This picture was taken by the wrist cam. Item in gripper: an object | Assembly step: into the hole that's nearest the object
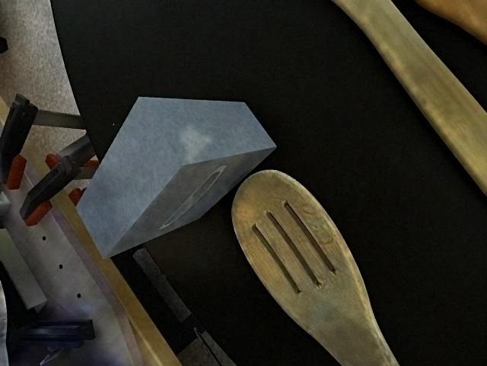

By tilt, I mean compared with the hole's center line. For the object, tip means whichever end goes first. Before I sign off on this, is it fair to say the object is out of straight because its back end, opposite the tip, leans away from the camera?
No
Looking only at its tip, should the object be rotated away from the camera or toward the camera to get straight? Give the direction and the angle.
Toward the camera, 8°
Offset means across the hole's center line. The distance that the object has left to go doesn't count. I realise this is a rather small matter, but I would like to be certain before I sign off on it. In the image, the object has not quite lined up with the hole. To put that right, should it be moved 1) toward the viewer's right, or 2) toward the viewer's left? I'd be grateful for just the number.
2
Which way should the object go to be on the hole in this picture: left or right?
left
